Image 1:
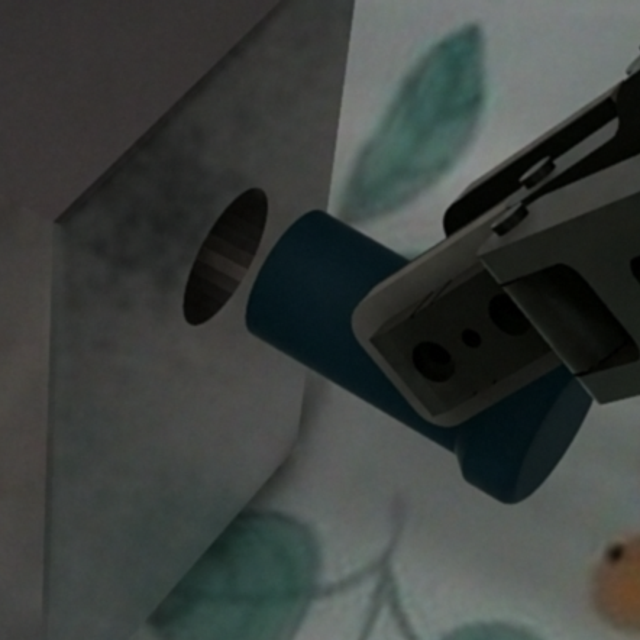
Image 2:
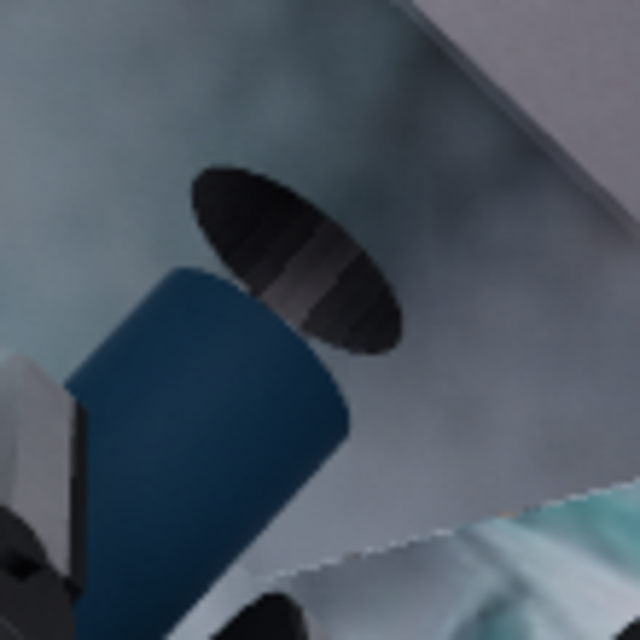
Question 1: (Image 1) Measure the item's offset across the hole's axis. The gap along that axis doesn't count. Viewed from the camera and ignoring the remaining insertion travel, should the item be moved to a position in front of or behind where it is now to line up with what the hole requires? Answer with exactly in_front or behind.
in_front
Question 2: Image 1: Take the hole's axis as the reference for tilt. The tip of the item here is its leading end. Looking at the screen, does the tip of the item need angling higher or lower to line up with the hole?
Lower
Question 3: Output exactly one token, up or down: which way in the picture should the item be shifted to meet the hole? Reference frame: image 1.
down
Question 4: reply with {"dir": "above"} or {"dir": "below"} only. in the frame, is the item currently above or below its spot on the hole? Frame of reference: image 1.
{"dir": "above"}
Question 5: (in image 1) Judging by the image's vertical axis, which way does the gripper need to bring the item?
Down
